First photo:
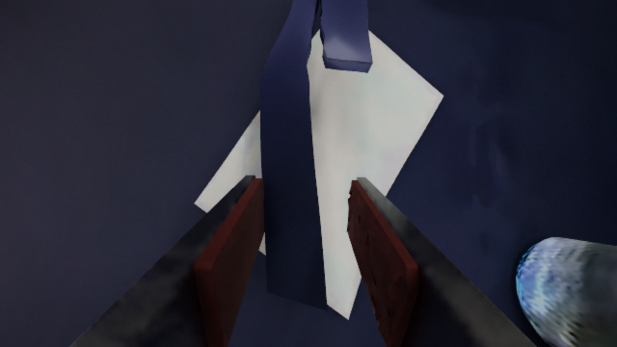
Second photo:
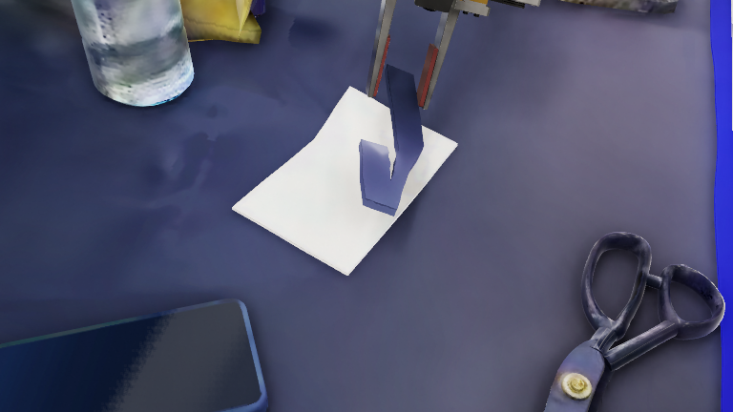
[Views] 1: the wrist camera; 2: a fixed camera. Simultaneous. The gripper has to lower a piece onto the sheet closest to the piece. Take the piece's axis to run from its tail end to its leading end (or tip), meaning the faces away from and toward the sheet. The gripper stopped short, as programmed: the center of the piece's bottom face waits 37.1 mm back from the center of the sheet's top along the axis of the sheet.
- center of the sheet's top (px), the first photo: (341, 148)
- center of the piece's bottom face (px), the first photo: (309, 107)
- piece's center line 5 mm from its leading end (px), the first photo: (309, 102)
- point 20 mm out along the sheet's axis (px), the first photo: (355, 139)
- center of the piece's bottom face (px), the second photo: (393, 138)
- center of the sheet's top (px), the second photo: (350, 169)
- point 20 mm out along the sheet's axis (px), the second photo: (351, 148)
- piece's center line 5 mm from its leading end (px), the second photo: (395, 133)
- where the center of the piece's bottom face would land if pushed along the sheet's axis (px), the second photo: (389, 177)
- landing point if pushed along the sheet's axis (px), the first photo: (295, 133)
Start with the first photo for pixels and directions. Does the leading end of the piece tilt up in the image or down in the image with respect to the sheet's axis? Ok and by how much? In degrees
down, 1°
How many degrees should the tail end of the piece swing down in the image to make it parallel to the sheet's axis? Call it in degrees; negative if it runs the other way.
1
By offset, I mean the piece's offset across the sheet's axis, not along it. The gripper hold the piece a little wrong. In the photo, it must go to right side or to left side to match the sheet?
Right side
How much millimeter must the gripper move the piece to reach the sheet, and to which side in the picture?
29 mm to the right
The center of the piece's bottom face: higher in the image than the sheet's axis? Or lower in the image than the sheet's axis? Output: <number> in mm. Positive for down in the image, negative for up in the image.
-7
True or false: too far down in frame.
False
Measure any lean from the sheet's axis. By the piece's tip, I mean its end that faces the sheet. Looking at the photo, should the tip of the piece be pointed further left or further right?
It should be pointed further left.
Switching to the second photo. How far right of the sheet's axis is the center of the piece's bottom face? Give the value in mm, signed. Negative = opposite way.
29
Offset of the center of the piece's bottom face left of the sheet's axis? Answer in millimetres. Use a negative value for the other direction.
-29
